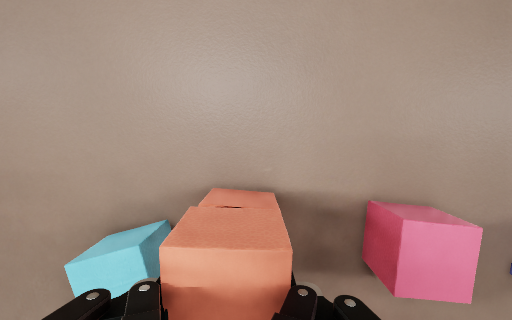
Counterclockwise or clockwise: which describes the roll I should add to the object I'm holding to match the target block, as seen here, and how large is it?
Clockwise, 5°.

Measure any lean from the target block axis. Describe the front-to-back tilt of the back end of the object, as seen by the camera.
Leaning away from the camera

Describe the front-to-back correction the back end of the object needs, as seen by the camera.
Leaning toward the camera

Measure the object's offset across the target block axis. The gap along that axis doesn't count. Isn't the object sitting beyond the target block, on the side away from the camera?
No

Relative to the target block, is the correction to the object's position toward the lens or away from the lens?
Away from the lens

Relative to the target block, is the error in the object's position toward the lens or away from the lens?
Toward the lens
